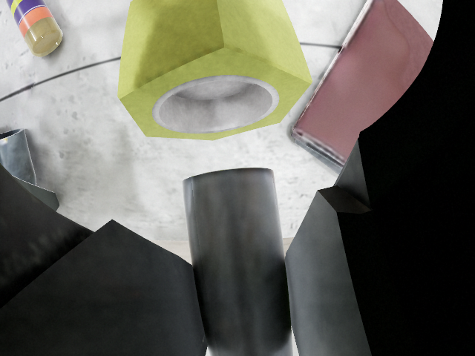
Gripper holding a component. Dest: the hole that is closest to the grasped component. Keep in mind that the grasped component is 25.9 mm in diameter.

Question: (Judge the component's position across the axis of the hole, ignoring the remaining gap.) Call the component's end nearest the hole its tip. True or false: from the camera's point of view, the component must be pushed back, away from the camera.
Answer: False
